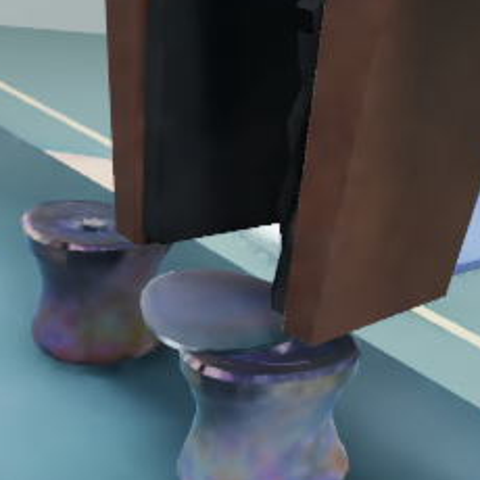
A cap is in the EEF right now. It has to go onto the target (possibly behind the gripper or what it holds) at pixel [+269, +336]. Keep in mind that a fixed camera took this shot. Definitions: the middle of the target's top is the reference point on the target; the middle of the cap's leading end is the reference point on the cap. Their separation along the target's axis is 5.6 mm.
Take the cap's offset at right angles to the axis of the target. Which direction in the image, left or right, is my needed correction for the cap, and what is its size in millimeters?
Right, 5.5 mm
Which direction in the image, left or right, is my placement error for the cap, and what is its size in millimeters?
Left, 5.5 mm
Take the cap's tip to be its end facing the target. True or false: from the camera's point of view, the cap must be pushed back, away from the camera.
True
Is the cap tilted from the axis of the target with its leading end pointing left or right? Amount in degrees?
left, 1°
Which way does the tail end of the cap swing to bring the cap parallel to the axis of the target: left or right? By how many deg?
left, 1°
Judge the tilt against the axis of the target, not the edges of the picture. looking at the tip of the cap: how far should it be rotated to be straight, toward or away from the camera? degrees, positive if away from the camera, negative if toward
-3°
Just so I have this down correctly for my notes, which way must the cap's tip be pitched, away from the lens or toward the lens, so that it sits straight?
Toward
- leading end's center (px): (225, 313)
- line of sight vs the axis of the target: 63°
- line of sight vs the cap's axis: 62°
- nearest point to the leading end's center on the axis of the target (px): (271, 298)
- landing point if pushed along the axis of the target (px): (223, 354)
